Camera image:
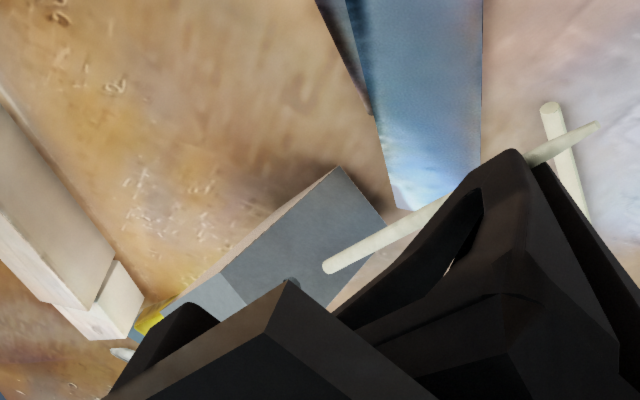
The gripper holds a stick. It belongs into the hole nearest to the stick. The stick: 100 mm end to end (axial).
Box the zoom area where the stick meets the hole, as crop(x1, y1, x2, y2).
crop(250, 190, 390, 330)
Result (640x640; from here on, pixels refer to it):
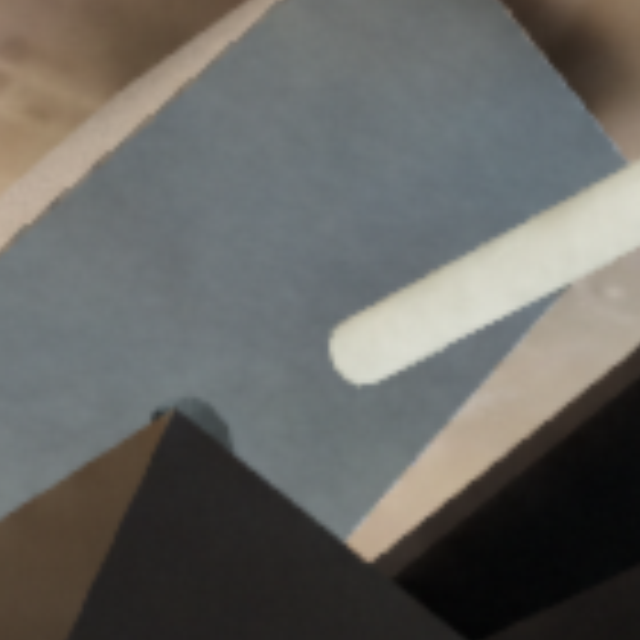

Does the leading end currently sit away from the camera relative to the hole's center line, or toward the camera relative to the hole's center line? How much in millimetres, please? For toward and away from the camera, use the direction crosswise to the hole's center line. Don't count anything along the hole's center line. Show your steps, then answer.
Leading end at (357, 352), hole at (191, 444)
Gap along the axis ≈ 12.8 mm
Pushed straight in, it lands at (258, 405)
Its miss has a component of 77.4 px away from the camera
Scale that way ≈ 10.91 px/mm
Offset = 77.4 / 10.91 = 7.1 mm
Final answer: 7.1 mm away
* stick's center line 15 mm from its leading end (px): (484, 285)
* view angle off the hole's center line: 37°
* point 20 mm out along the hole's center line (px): (348, 360)
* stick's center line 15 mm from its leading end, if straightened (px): (485, 284)
